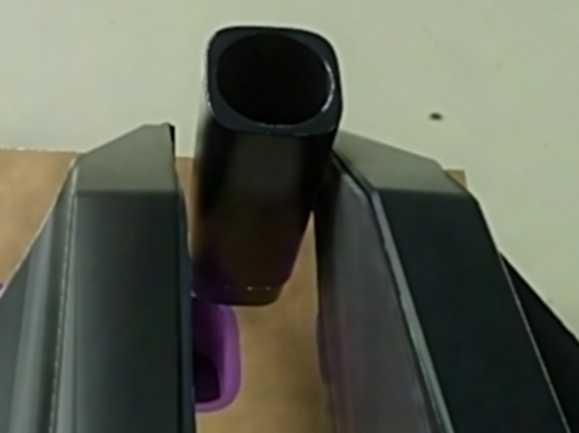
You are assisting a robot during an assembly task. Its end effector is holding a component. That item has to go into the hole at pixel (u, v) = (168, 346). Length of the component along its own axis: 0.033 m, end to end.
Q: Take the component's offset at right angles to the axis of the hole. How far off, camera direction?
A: 6 mm too far from the camera.

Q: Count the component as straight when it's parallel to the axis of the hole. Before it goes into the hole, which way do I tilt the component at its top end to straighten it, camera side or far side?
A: Far side

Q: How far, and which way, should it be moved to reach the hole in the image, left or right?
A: 5 mm left

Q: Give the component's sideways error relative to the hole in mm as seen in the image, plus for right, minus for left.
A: +5 mm

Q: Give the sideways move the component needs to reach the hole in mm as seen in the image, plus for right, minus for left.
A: -5 mm
